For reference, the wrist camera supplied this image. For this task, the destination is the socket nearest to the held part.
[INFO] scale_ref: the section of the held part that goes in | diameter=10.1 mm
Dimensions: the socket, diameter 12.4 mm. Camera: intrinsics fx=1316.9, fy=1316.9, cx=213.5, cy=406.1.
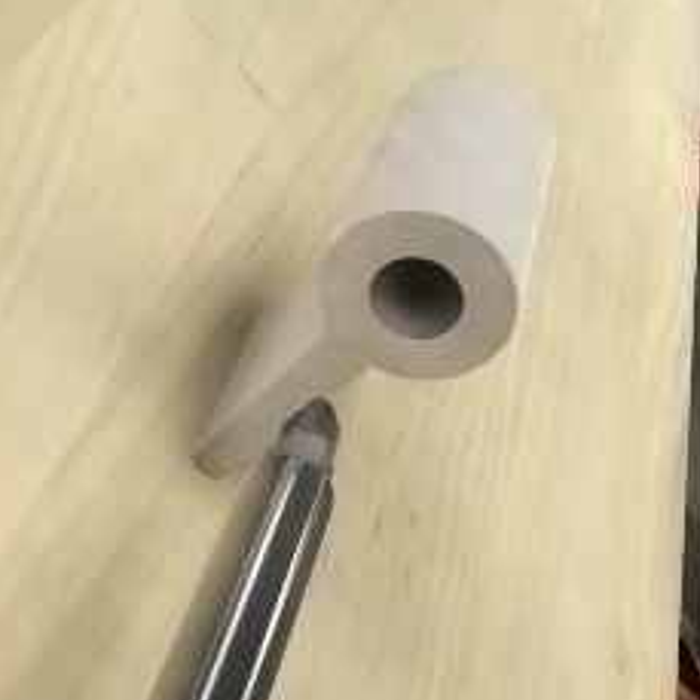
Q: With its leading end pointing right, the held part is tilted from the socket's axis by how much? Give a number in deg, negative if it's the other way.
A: 0
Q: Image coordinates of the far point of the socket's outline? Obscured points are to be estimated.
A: [401, 336]
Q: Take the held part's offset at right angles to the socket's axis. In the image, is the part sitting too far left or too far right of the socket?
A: Left
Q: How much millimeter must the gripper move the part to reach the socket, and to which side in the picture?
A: 6.3 mm to the right
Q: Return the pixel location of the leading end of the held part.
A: [321, 405]
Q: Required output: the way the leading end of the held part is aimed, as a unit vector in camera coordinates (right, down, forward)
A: [0.29, -0.59, 0.75]
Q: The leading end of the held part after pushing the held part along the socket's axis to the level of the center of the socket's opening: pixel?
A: [371, 280]
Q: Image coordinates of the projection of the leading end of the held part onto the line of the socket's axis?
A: [372, 427]
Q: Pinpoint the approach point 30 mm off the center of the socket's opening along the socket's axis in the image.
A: [368, 439]
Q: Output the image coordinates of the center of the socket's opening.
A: [416, 299]
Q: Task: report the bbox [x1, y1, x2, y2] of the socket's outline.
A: [368, 257, 464, 339]
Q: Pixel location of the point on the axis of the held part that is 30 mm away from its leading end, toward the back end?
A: [250, 588]
